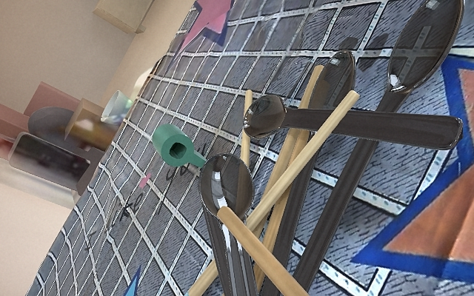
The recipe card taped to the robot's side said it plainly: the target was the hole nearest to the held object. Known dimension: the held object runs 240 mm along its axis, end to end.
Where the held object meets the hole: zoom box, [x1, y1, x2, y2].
[130, 120, 270, 260]
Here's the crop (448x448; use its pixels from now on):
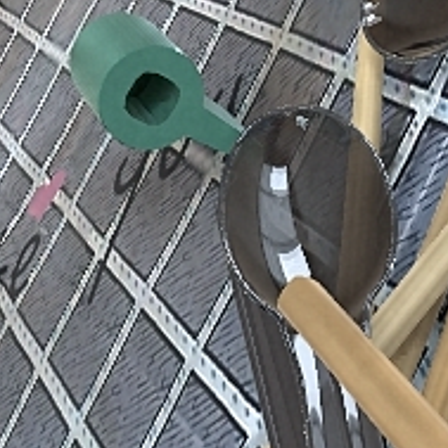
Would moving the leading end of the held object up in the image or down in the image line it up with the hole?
Down
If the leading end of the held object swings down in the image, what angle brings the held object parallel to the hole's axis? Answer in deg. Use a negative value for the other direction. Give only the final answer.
+4
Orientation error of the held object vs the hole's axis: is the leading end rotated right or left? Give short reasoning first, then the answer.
Leading end at (297,294)
30 mm back along its center line: (377,385)
If it were straight, that would be at (366,377)
The difference has a component of 11.3 px right
At about 6.26 px/mm, that's 11.3 / 6.26 = 1.8 mm
Its tail end leans asin(1.8 / 30) = 3° that way, so its leading end points left
So: Left
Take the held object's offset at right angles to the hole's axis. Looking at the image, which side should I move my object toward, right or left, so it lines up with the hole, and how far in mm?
Right, 5.5 mm
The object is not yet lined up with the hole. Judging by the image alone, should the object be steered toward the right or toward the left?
Toward the right
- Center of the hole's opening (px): (152,98)
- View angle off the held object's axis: 37°
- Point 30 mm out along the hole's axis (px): (184,135)
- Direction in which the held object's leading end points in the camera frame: [-0.43, -0.33, 0.84]
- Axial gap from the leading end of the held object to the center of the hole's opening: 120.6 mm
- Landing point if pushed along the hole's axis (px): (130,94)
